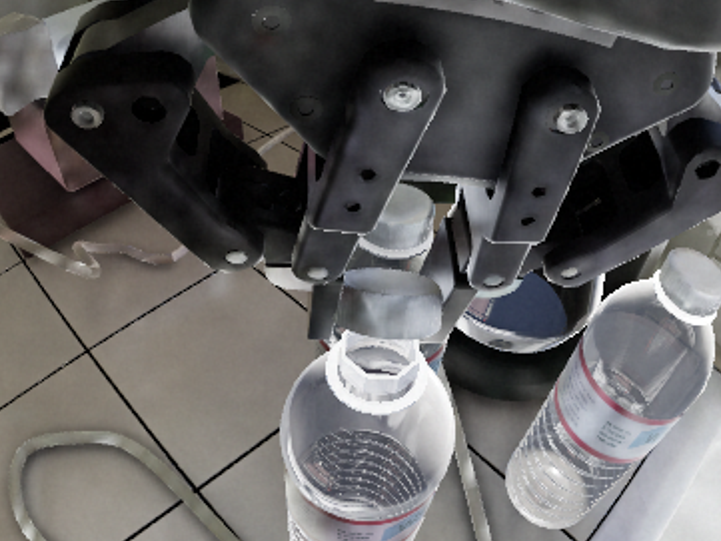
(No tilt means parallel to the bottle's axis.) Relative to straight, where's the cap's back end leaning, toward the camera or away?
It's leaning away from the camera.
